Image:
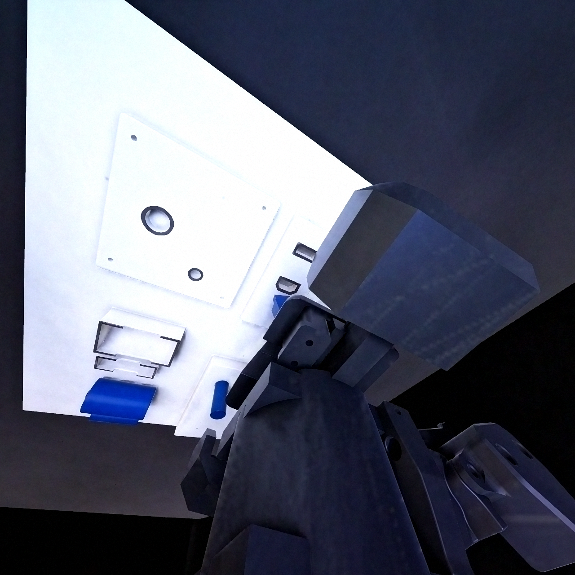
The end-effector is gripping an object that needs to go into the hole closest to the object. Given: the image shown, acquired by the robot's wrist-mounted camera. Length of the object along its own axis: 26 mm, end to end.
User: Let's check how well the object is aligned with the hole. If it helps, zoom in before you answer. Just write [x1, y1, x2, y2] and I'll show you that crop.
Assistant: [230, 230, 330, 330]
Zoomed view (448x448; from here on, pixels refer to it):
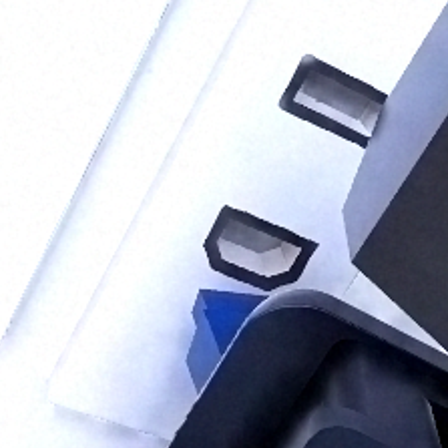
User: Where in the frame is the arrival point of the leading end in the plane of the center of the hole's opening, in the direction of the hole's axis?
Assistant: [221, 264]
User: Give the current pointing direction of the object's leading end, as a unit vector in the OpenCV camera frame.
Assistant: [-0.27, -0.54, 0.80]
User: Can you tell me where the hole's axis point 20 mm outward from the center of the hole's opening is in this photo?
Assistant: [272, 301]
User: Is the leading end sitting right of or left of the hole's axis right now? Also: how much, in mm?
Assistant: Left, 8.0 mm
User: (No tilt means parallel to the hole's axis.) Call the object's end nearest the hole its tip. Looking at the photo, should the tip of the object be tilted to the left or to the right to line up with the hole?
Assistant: To the right.
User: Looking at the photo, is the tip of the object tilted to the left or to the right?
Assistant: To the left.
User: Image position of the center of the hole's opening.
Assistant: [256, 252]
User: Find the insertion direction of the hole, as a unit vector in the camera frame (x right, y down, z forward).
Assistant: [-0.16, -0.49, 0.86]
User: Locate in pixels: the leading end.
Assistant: [233, 309]
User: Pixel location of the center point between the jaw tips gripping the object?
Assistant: [302, 360]
